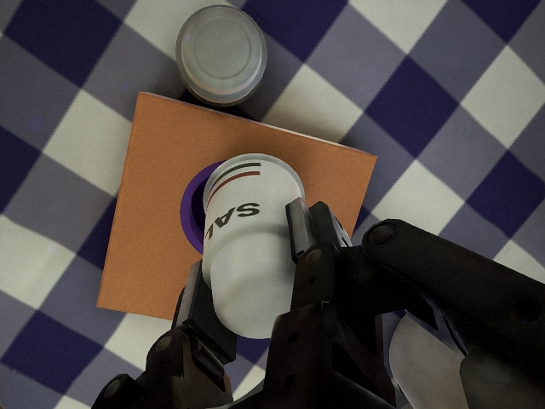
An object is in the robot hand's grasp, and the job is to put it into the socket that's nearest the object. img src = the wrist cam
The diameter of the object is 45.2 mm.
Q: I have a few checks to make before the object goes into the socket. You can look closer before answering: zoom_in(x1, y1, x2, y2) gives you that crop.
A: zoom_in(110, 30, 410, 330)
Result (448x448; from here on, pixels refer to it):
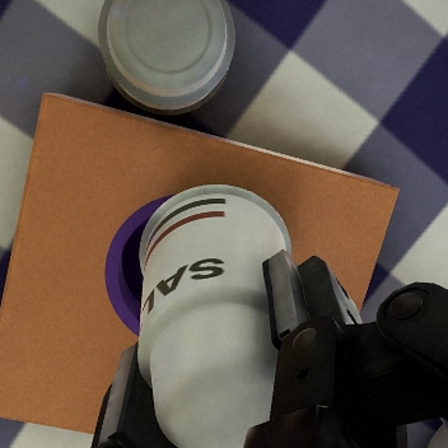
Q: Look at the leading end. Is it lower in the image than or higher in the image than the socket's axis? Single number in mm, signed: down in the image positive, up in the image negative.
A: -12.2
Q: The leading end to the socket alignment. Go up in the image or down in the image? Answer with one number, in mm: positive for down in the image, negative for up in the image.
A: 12.2
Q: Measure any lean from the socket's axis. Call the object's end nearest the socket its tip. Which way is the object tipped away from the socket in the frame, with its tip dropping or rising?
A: rising
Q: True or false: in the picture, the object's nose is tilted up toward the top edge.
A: True
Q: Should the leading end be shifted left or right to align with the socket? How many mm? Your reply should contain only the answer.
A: Left, 7.9 mm
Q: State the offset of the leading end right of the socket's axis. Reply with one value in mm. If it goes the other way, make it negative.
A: 7.9
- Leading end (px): [215, 252]
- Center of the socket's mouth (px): [188, 274]
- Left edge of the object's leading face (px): [140, 253]
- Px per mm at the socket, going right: 3.0
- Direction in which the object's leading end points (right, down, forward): [-0.07, -0.49, 0.87]
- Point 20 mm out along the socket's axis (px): [190, 291]
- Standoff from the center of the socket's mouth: 20.7 mm
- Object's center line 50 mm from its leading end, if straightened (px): [232, 303]
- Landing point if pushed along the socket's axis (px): [211, 238]
